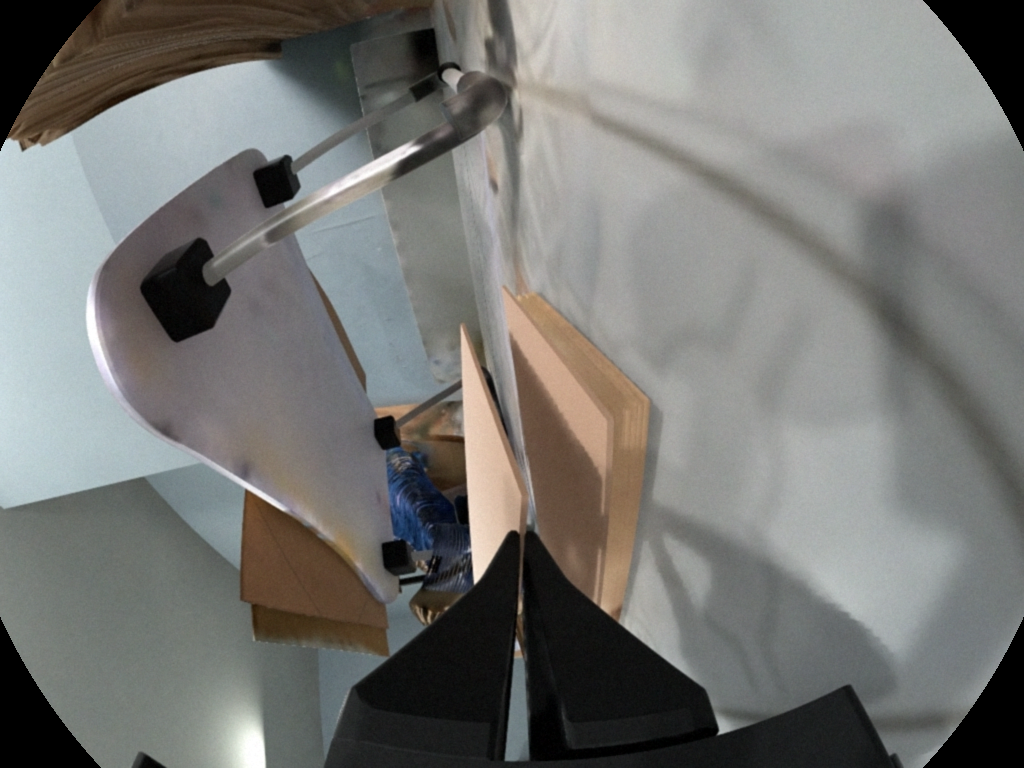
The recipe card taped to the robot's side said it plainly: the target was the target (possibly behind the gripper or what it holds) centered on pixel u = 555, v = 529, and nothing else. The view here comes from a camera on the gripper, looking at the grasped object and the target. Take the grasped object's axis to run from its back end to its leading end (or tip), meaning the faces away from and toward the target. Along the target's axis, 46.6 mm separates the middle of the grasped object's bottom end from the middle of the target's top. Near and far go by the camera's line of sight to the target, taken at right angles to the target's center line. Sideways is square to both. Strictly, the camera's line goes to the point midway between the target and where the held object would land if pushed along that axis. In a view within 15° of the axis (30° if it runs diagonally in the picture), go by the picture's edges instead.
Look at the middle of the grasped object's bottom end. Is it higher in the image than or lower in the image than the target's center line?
lower
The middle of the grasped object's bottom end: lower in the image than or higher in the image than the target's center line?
lower
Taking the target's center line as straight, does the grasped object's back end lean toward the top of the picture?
yes
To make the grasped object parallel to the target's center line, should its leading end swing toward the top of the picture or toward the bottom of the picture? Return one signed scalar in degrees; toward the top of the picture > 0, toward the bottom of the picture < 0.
5
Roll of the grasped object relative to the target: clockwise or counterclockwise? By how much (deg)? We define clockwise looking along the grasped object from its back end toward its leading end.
1° counterclockwise
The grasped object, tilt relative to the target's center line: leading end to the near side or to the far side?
far side
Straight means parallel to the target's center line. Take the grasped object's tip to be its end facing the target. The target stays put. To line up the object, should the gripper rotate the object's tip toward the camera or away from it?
Rotate the tip 9° toward the camera.
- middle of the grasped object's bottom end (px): (487, 570)
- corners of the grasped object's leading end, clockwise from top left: (464, 317), (529, 494), (507, 718), (476, 588)
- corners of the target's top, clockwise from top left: (499, 278), (603, 422), (588, 681), (543, 555)
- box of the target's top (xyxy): [499, 278, 603, 681]
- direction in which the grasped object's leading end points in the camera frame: [0.97, -0.08, 0.21]
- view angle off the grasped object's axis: 85°
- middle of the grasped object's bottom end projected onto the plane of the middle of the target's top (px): (560, 550)
